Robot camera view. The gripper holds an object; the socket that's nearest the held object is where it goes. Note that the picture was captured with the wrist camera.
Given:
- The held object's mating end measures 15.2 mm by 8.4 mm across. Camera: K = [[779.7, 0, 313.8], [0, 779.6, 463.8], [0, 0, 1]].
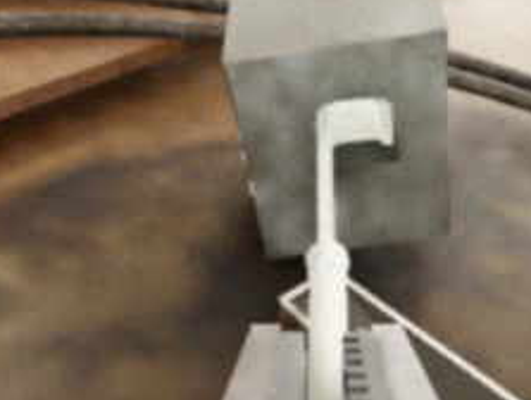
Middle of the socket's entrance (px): [357, 141]
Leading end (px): [354, 119]
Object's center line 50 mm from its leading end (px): [364, 219]
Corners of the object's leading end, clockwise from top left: [323, 102], [381, 94], [384, 135], [328, 142]
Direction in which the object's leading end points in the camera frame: [0.00, -0.66, 0.75]
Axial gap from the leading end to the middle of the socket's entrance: 2.7 mm
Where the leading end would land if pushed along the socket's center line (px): [353, 113]

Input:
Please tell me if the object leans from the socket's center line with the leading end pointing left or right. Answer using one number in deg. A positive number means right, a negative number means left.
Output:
0

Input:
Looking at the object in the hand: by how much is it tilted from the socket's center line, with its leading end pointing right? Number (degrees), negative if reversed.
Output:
0

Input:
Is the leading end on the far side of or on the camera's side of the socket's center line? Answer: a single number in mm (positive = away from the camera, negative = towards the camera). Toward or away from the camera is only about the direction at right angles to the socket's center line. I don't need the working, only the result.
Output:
-6.5

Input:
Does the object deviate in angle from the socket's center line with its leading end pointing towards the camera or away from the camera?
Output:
Away

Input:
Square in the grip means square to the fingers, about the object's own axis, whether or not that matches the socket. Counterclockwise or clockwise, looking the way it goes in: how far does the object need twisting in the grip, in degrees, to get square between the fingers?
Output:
clockwise, 7 degrees

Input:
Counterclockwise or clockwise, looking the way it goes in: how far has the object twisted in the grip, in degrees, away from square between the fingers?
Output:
counterclockwise, 7 degrees
